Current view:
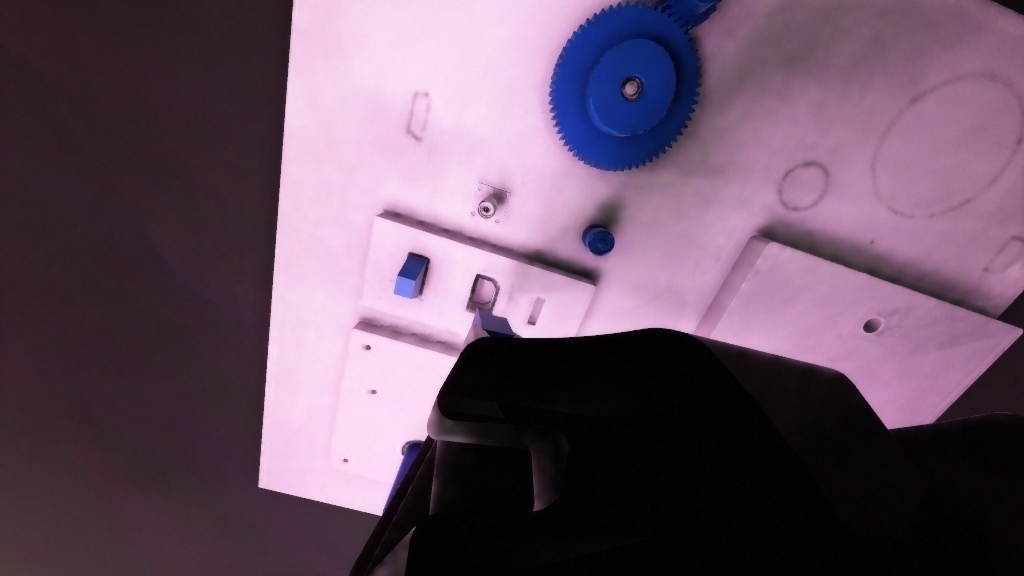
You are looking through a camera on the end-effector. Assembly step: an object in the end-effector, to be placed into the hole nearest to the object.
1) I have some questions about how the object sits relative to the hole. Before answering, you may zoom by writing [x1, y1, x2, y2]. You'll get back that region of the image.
[430, 250, 550, 370]
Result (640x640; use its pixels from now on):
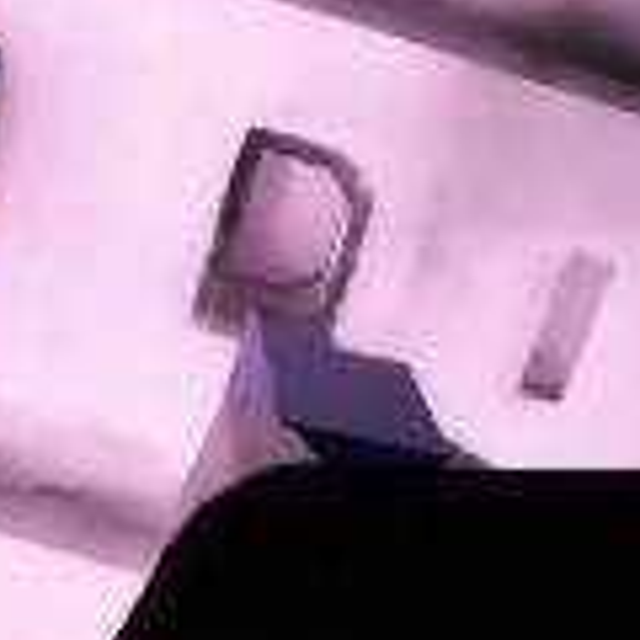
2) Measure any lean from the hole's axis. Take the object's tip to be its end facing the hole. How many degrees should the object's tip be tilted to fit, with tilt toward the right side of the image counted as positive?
12°
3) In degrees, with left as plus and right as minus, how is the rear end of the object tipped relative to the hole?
-12°
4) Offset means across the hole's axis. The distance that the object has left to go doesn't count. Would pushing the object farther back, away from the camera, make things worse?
No
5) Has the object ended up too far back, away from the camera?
No
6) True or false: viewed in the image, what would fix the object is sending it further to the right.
False
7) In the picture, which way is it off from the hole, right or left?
right
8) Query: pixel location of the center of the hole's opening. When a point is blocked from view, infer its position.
[286, 247]
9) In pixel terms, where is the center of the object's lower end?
[275, 412]
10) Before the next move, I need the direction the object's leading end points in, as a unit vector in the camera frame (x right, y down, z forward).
[-0.21, -0.31, 0.93]
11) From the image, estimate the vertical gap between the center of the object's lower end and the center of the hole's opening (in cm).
3.54 cm
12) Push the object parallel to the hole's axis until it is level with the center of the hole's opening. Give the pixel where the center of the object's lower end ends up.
[312, 241]
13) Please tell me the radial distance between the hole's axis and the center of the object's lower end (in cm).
0.27 cm
